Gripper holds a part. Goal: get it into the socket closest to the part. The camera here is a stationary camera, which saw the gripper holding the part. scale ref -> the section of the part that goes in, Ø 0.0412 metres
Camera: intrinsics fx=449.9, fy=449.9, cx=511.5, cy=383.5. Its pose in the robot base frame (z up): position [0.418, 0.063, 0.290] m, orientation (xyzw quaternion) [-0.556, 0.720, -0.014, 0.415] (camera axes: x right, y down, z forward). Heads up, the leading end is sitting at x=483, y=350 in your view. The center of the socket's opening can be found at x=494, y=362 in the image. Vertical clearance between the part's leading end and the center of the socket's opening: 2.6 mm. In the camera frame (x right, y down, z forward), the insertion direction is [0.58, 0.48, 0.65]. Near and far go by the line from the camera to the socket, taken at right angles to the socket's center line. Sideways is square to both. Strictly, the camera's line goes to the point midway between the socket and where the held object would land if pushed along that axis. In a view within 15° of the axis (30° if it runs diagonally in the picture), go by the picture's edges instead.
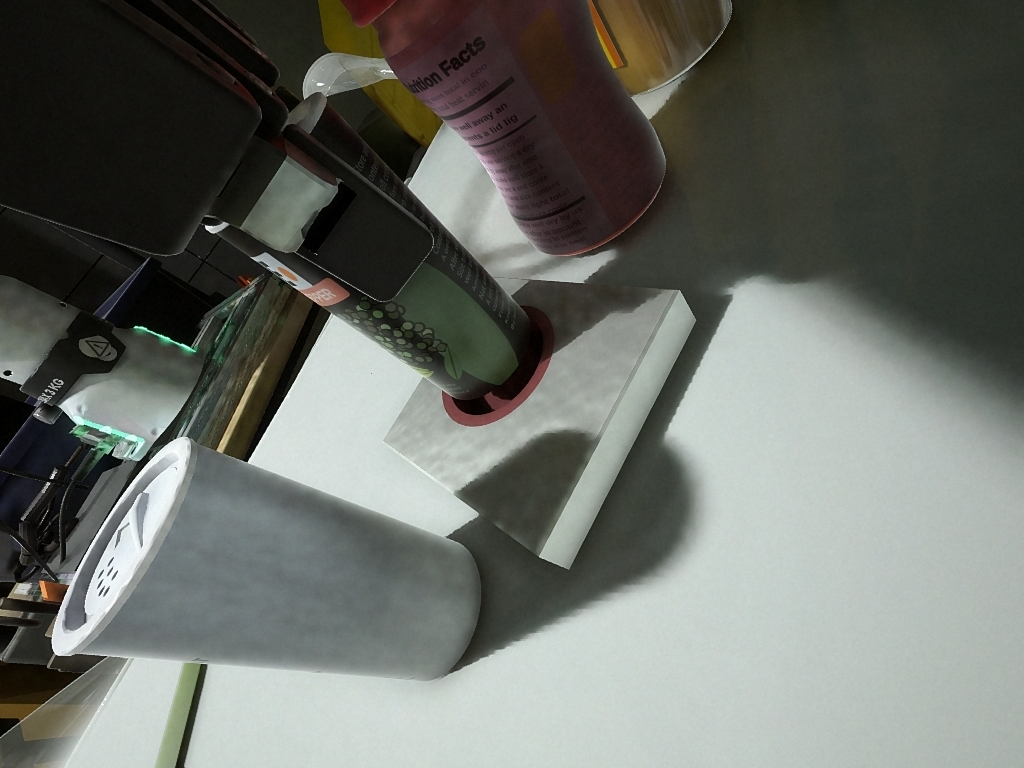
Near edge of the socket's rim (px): x=523, y=388
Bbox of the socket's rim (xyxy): [450, 315, 542, 415]
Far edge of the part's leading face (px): x=460, y=330
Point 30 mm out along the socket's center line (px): x=436, y=314
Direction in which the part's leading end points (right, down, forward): [0.56, 0.47, 0.68]
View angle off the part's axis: 53 deg
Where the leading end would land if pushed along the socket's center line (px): x=488, y=354
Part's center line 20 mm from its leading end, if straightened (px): x=447, y=319
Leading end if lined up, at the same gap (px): x=489, y=359
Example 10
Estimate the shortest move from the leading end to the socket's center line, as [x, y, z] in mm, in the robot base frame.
[-5.8, -2.7, 0.0]
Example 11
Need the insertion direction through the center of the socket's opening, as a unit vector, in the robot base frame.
[0.00, 0.00, -1.00]
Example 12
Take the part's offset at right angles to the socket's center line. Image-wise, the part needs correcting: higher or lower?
Lower
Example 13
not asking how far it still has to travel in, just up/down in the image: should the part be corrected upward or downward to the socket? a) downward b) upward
a
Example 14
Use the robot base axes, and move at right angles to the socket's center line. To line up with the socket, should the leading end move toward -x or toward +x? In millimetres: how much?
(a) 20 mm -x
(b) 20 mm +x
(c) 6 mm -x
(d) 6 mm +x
c
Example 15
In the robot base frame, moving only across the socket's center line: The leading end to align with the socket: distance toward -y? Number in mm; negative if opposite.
3
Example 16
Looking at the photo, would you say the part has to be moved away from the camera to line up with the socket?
No
